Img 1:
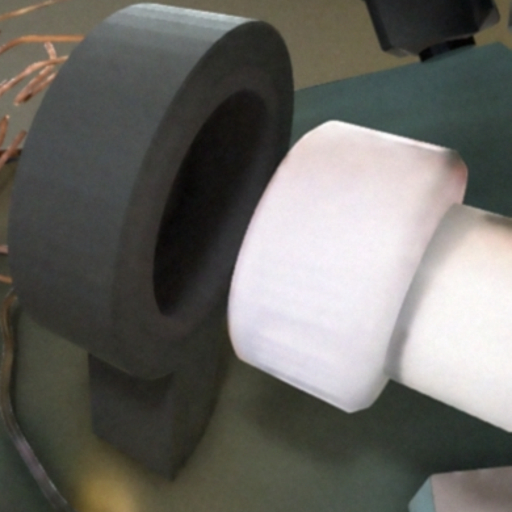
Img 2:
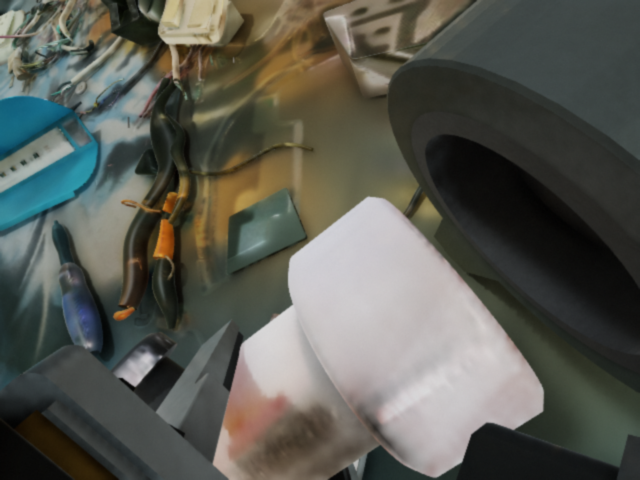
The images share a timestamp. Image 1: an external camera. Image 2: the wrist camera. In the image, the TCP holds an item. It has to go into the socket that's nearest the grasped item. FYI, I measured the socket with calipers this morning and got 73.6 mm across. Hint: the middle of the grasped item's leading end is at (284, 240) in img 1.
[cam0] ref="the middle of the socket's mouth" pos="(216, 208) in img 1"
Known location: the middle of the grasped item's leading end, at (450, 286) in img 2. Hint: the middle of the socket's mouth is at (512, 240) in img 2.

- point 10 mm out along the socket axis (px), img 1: (248, 219)
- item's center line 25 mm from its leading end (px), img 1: (375, 273)
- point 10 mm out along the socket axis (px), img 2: (483, 261)
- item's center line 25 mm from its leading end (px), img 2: (383, 334)
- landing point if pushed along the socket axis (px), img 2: (509, 242)
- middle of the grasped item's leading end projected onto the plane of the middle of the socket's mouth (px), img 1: (216, 217)
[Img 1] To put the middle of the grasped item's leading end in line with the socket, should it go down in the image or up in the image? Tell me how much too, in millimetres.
2.5 mm up
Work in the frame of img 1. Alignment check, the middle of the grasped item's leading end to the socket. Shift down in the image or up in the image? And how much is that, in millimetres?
2.5 mm up
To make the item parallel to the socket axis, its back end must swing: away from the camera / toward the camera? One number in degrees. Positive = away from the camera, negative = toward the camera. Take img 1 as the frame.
+1
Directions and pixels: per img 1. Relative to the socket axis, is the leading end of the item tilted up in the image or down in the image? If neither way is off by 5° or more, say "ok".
ok
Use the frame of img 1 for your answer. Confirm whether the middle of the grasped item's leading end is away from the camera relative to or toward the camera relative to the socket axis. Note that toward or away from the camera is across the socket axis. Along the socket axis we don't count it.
away
